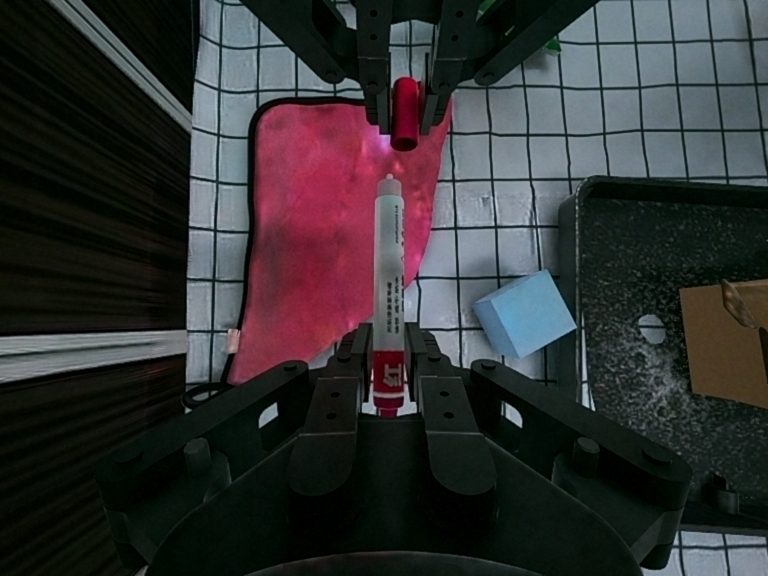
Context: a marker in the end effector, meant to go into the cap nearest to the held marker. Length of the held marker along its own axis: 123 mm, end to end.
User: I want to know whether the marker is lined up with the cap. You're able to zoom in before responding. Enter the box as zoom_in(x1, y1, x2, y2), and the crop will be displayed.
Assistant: zoom_in(310, 100, 500, 290)
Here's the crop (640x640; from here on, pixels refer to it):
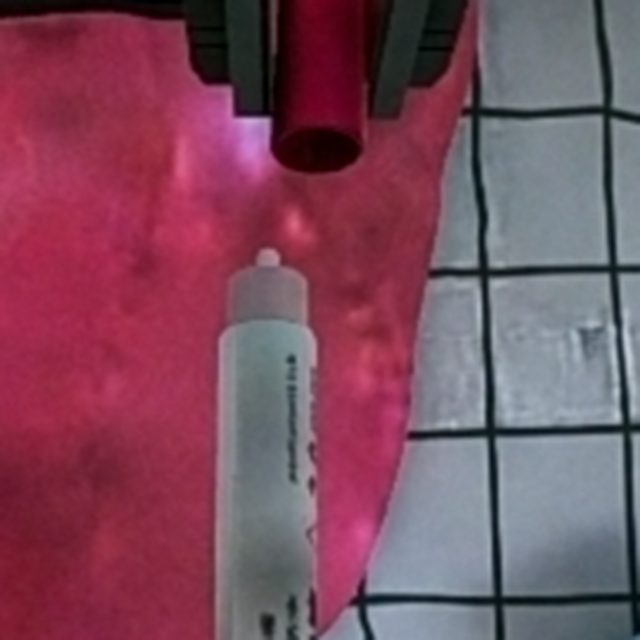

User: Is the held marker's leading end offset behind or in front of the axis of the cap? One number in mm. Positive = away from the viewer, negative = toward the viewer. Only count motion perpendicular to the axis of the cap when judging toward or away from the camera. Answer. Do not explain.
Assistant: -8.6

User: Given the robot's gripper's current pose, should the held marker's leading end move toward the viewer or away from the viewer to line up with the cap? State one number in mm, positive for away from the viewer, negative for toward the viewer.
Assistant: 8.6

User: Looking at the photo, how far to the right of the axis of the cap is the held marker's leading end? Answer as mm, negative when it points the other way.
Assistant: -7.9

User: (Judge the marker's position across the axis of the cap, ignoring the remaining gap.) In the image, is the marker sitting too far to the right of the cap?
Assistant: No

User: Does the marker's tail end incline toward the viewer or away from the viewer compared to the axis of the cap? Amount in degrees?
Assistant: toward, 5°

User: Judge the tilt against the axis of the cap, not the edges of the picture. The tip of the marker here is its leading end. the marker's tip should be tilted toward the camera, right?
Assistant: yes

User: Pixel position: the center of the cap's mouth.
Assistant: (317, 151)

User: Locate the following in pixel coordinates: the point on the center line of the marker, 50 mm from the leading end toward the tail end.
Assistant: (266, 555)

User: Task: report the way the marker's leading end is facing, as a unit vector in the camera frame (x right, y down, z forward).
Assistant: [0.01, -0.98, 0.17]

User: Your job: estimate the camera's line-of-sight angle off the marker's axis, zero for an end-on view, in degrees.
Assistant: 60°

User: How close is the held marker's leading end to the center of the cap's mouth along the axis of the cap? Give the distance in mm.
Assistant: 21.3 mm

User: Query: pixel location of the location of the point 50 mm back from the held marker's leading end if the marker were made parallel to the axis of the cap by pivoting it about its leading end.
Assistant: (261, 561)

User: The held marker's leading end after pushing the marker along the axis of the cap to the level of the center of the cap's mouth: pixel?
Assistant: (270, 122)
